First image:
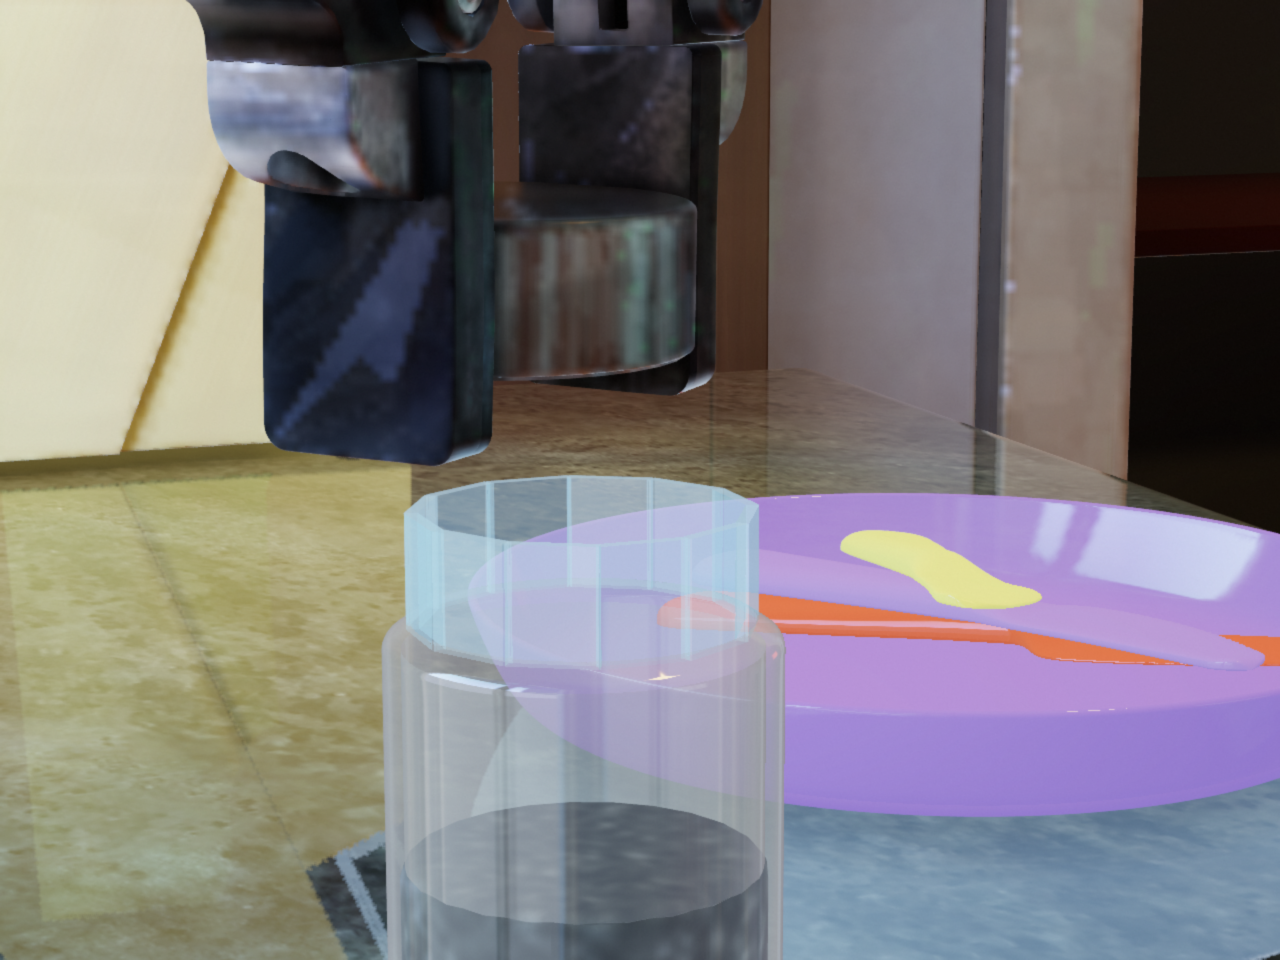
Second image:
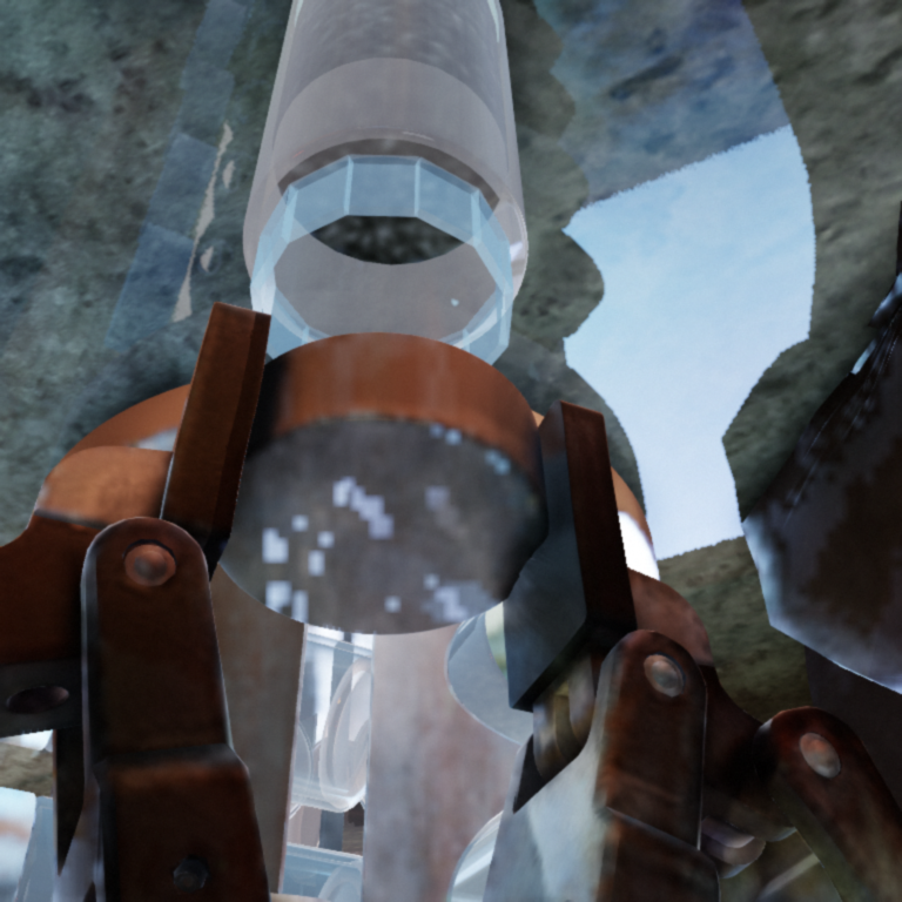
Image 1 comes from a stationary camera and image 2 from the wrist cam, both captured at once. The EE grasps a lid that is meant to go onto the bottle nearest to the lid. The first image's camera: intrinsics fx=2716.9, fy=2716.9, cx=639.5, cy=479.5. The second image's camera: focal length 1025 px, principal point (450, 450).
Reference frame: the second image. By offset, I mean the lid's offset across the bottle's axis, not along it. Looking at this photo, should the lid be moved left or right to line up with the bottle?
It should be moved left.

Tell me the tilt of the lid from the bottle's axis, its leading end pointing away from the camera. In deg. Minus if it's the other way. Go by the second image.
+1

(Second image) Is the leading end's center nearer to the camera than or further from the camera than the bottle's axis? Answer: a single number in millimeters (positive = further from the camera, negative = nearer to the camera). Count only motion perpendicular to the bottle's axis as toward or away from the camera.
+9.8

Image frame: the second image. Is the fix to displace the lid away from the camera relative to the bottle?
No
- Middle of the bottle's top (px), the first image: (582, 508)
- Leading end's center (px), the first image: (487, 348)
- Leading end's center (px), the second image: (382, 452)
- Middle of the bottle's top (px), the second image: (383, 317)
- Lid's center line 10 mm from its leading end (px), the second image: (380, 507)
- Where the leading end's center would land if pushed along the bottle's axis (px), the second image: (386, 369)
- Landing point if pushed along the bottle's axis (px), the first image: (489, 506)

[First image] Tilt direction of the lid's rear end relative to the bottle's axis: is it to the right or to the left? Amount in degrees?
1° right
